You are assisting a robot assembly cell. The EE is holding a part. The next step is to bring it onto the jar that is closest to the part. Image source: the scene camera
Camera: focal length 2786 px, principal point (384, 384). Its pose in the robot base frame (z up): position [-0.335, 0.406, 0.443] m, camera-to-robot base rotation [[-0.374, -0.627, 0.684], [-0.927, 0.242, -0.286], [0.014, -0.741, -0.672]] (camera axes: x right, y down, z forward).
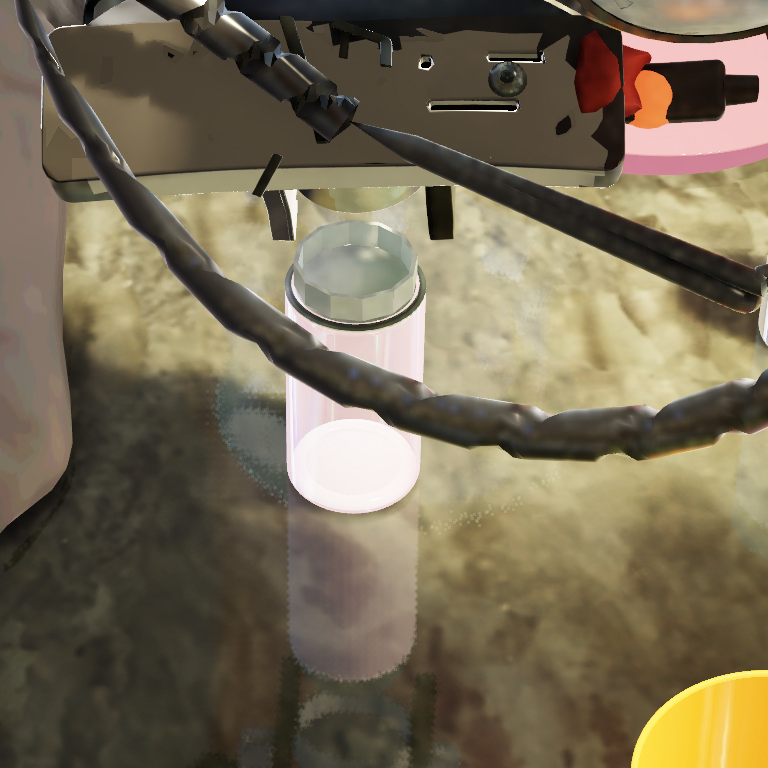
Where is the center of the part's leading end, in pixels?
(360, 157)
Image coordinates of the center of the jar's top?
(355, 258)
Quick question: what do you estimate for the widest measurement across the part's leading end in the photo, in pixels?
147
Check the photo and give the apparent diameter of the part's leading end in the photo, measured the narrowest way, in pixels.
109
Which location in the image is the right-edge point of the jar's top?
(417, 259)
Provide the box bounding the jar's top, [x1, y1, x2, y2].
[294, 219, 417, 298]
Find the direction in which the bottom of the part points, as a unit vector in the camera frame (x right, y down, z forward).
[0.07, 0.61, 0.79]
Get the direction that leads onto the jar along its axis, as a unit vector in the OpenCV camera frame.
[-0.01, 0.74, 0.67]
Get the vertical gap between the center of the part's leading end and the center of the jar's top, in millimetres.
36.6
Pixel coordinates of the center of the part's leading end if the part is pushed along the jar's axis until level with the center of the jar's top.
(359, 254)
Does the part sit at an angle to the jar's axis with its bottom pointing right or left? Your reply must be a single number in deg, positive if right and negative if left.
5
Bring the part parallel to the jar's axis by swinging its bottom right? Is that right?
No
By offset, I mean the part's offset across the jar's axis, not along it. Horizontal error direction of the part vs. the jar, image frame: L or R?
R
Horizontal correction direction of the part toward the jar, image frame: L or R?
L
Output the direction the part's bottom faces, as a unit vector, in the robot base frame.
[0.13, -0.15, -0.98]
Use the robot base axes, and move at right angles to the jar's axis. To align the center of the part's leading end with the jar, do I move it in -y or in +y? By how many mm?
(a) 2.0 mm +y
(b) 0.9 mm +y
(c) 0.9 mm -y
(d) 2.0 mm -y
a
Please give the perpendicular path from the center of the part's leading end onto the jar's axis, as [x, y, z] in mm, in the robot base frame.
[-1.4, 2.0, 0.0]
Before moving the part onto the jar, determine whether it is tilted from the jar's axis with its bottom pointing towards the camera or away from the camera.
Away
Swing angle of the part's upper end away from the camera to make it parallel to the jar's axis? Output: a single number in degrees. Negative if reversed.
10
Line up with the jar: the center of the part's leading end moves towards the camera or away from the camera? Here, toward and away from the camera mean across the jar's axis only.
Towards
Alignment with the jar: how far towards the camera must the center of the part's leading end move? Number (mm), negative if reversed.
2.0
